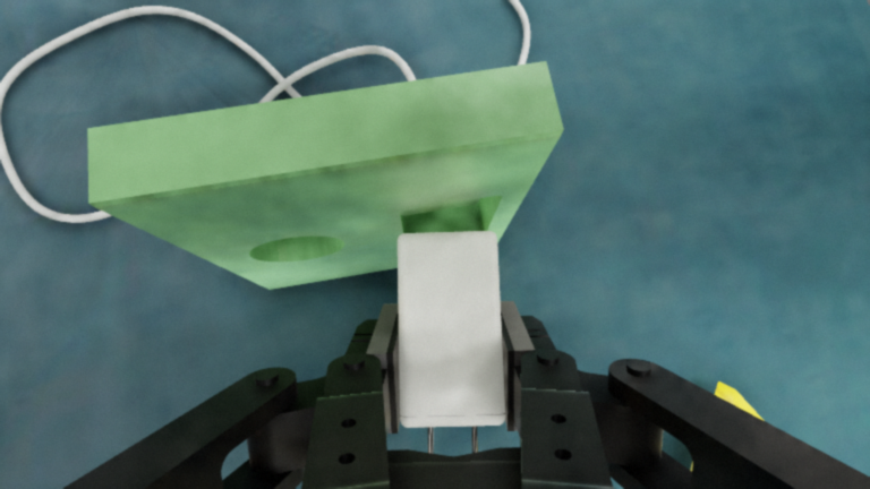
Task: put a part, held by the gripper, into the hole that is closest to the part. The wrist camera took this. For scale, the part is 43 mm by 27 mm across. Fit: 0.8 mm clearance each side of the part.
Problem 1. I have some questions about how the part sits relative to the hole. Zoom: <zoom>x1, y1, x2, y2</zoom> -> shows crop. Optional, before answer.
<zoom>220, 59, 650, 489</zoom>
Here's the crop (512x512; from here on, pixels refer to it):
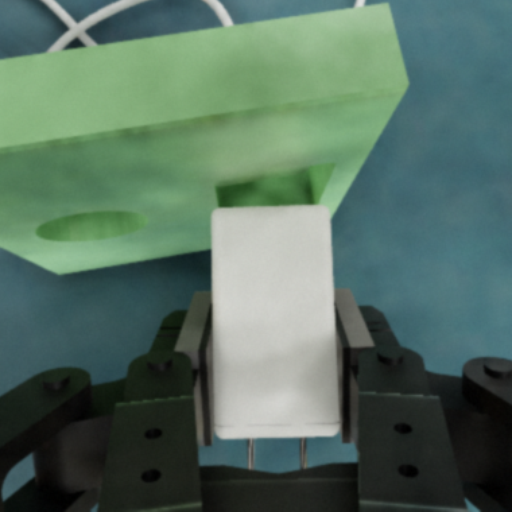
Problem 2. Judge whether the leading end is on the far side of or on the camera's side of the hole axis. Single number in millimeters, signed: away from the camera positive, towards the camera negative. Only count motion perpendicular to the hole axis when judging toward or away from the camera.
-1.9
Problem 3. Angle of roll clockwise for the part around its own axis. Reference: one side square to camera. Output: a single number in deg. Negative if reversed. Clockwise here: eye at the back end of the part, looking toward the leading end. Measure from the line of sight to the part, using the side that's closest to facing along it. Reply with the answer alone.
0
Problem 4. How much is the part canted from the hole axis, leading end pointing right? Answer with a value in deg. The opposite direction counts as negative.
9
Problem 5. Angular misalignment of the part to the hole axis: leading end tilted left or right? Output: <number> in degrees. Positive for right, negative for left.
9
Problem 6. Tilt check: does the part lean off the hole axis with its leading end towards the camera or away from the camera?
Towards
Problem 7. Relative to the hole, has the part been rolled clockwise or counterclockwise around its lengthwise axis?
Counterclockwise
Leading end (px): [269, 219]
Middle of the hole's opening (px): [271, 198]
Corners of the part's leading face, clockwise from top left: [210, 206], [330, 202], [315, 229], [224, 231]
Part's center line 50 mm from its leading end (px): [275, 419]
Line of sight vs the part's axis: 81°
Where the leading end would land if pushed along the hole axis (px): [265, 197]
